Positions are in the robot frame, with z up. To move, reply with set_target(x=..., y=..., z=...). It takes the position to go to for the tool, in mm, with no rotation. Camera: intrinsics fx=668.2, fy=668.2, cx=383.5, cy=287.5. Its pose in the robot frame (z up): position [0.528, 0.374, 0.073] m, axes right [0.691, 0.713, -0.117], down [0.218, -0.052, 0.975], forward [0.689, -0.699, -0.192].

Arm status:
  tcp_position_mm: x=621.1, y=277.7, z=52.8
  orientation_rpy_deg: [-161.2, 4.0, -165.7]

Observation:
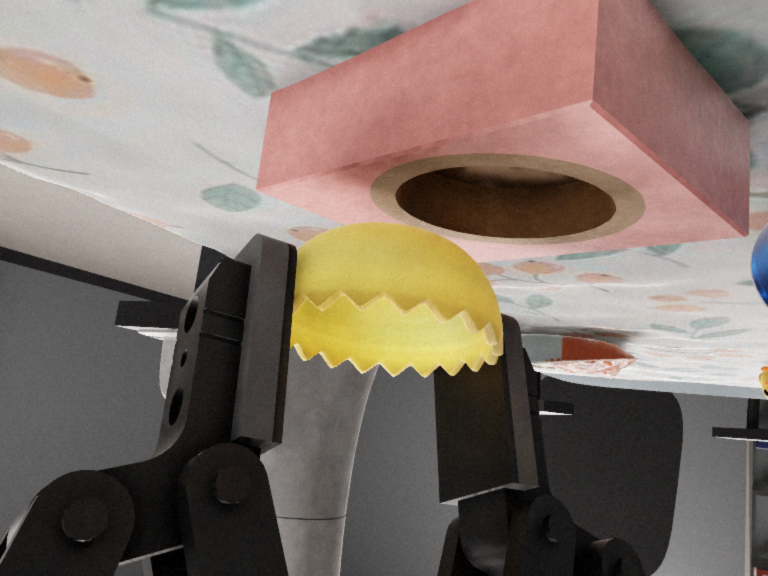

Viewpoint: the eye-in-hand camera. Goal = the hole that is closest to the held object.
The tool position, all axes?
x=621.1, y=277.7, z=52.8
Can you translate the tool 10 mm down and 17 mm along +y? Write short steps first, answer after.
Now at x=621.1, y=277.7, z=52.8
Move by x=0.0, y=17.0, z=-10.0
x: 621.1 + 0.0 = 621.1
y: 277.7 + 17.0 = 294.7
z: 52.8 - 10.0 = 42.8
=> set_target(x=621.1, y=294.7, z=42.8)
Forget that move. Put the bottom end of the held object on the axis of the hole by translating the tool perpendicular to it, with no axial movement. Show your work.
Now at x=621.1, y=277.7, z=52.8
Move by x=18.7, y=13.6, z=0.0
x: 621.1 + 18.7 = 639.8
y: 277.7 + 13.6 = 291.3
z: 52.8 + 0.0 = 52.8
=> set_target(x=639.8, y=291.3, z=52.8)
